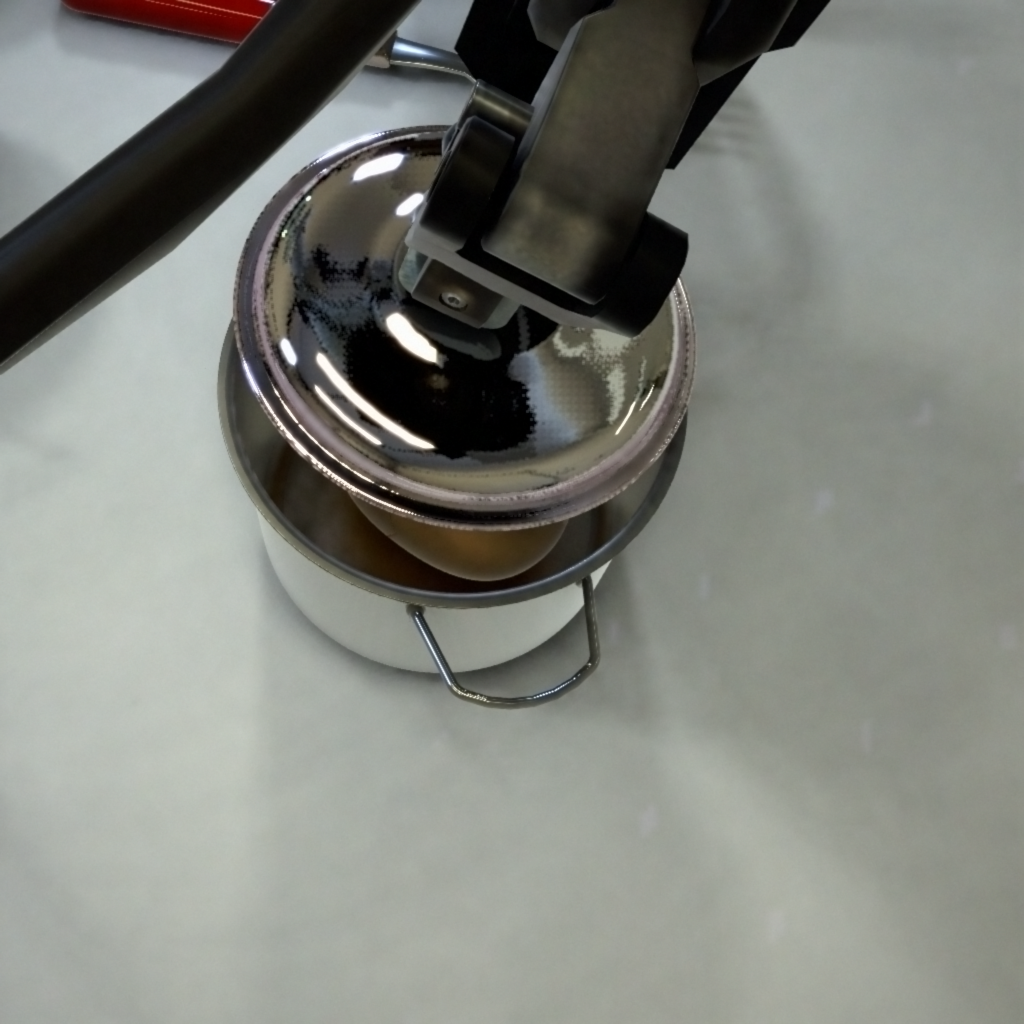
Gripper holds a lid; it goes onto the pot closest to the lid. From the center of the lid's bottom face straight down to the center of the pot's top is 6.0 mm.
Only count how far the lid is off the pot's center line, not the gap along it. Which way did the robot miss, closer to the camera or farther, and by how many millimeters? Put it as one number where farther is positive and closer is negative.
+13.0 mm

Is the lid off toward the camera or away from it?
away

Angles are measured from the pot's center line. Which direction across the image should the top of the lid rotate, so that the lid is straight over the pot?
Left

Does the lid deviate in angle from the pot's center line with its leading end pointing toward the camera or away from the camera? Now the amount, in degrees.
2 deg toward

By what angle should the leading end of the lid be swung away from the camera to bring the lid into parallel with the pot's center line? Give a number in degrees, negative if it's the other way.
+2

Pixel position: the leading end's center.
(473, 314)

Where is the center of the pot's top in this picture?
(457, 382)

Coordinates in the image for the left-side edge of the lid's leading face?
(238, 264)

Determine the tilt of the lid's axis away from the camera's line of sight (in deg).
34

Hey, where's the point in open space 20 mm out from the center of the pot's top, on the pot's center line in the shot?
(465, 332)

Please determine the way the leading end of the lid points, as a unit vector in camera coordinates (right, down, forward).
[-0.20, 0.38, 0.90]

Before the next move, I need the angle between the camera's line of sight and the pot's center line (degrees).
28

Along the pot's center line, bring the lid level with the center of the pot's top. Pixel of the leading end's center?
(470, 329)
